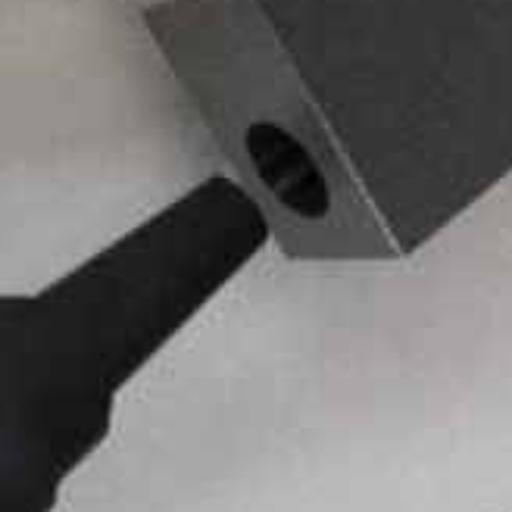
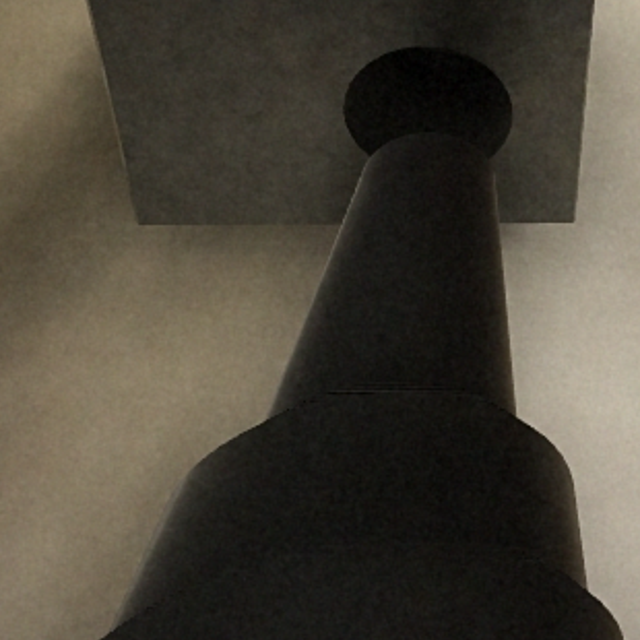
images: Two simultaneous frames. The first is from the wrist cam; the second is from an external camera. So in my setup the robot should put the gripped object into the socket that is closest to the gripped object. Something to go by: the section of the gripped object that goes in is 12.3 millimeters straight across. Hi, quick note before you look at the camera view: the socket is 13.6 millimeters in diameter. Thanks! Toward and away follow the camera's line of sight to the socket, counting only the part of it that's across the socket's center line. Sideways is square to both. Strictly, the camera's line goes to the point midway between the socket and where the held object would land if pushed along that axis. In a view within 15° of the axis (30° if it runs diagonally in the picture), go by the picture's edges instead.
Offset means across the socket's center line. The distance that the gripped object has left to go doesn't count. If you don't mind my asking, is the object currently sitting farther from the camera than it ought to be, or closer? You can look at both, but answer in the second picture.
farther
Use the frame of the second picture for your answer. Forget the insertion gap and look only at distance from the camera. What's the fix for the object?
Move it toward the camera.
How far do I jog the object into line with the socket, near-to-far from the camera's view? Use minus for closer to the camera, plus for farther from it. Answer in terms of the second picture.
-1.5 mm
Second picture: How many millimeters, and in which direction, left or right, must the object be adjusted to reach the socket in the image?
0.9 mm, left
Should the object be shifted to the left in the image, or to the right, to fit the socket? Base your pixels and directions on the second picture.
It should be shifted to the left.
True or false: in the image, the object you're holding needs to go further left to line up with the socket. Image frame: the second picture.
True
